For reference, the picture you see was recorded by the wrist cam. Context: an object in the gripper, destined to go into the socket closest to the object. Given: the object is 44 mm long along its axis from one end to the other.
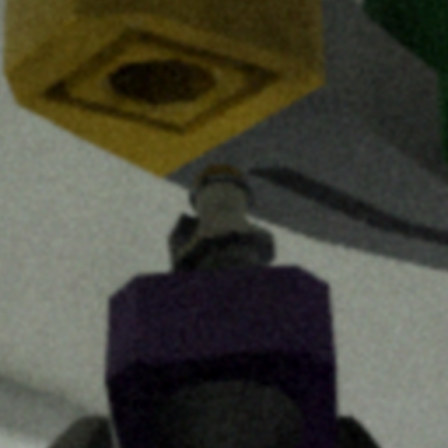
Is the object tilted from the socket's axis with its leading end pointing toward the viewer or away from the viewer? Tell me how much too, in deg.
25° away
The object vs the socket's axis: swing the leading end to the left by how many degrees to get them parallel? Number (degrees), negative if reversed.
0
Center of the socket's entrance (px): (162, 87)
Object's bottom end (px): (220, 180)
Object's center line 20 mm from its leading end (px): (223, 316)
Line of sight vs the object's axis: 43°
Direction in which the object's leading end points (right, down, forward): [-0.03, -0.74, 0.67]
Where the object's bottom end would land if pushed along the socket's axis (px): (218, 84)
